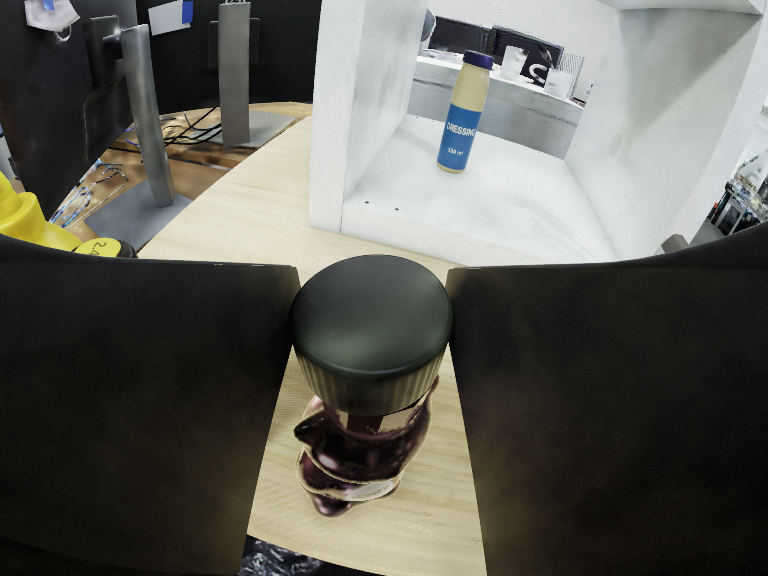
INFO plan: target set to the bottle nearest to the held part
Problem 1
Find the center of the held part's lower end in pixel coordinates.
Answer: (370, 349)
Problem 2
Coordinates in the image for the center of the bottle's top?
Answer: (376, 360)
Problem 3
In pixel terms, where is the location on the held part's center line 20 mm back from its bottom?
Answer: (369, 303)
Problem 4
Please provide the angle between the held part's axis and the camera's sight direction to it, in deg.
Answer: 31°
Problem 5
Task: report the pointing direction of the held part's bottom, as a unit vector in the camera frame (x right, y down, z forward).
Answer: [-0.01, 0.66, 0.75]
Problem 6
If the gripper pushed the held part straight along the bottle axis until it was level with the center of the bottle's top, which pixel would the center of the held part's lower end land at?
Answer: (368, 360)
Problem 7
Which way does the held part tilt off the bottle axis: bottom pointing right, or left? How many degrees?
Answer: Right, 7°
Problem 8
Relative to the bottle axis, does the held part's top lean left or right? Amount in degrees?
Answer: Left, 7°
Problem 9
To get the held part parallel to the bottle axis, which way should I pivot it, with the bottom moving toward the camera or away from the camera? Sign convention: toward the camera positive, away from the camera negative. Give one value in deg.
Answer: 5
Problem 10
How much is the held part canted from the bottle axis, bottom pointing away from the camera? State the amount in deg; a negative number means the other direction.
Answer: 5
